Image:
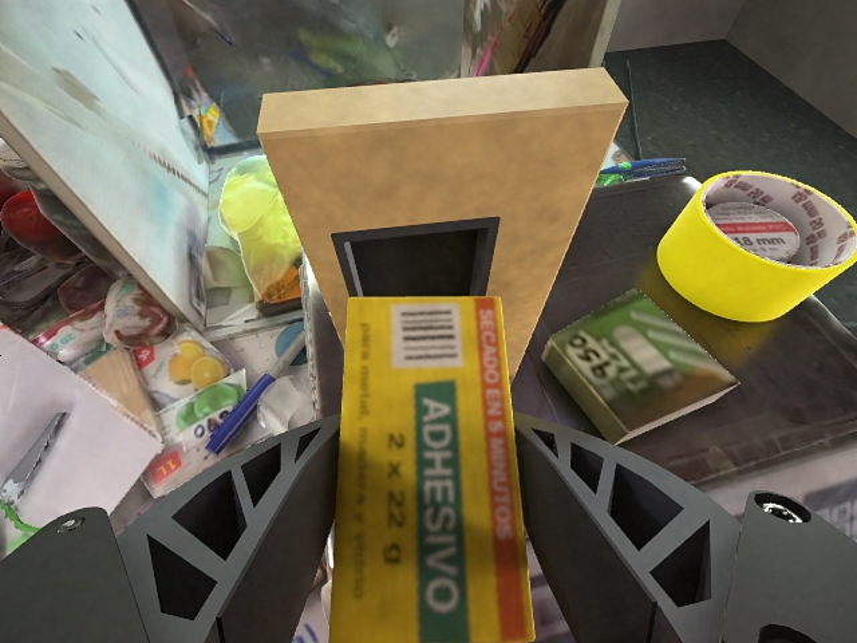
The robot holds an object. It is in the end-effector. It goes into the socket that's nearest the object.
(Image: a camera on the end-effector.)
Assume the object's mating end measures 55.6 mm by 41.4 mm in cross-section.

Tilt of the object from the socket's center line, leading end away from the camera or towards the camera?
towards
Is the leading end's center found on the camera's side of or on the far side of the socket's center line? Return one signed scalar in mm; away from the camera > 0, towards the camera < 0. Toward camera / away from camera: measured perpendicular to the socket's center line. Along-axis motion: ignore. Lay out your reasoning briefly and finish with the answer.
Leading end at [423, 330], socket at [419, 293]
Gap along the axis ≈ 13.9 mm
Pushed straight in, it lands at [418, 296]
Its miss has a component of 3.7 px away from the camera
Scale that way ≈ 1.69 px/mm
Offset = 3.7 / 1.69 = 2.2 mm
So: 2.2
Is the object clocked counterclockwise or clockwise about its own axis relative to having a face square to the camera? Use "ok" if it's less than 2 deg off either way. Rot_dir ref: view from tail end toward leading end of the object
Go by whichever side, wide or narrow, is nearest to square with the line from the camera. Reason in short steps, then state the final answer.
Across its leading end, its midline runs from [361, 332] to [484, 328]
Square to the camera, that would run from [361, 332] to [484, 327]
So it's rolled about 1° clockwise
So: ok
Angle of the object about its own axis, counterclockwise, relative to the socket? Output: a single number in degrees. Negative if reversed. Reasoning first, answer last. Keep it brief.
Across its leading end, its midline runs from [361, 332] to [484, 328]
Matched to the socket, that would run from [361, 332] to [484, 327]
So it's rolled about 1° clockwise
So: -1
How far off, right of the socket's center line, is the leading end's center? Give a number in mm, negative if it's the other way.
-0.7
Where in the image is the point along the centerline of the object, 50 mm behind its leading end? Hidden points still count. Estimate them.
[429, 493]
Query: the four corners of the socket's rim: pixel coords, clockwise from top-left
[343, 242], [488, 227], [472, 328], [370, 340]
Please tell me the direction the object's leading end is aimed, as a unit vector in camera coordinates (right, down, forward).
[-0.04, -0.93, 0.37]
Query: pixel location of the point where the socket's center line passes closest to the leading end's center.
[424, 326]
